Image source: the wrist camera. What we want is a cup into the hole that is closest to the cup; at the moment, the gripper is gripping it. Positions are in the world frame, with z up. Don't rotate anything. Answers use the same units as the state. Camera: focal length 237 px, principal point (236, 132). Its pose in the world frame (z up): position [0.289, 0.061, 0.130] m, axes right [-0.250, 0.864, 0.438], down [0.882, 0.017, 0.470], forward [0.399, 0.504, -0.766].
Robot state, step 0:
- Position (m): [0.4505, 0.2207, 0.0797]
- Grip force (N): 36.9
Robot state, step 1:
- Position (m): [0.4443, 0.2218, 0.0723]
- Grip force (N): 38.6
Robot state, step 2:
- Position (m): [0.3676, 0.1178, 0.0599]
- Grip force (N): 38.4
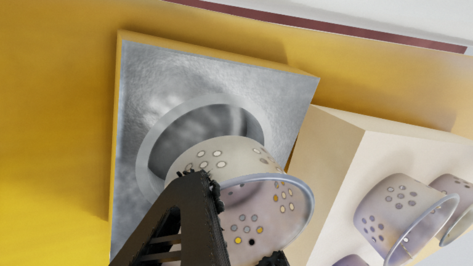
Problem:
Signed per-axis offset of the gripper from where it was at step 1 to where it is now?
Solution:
[-0.0767, -0.1040, -0.0124]
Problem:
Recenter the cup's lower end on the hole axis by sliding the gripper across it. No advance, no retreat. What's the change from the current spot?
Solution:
[-0.0074, -0.0046, 0.0000]
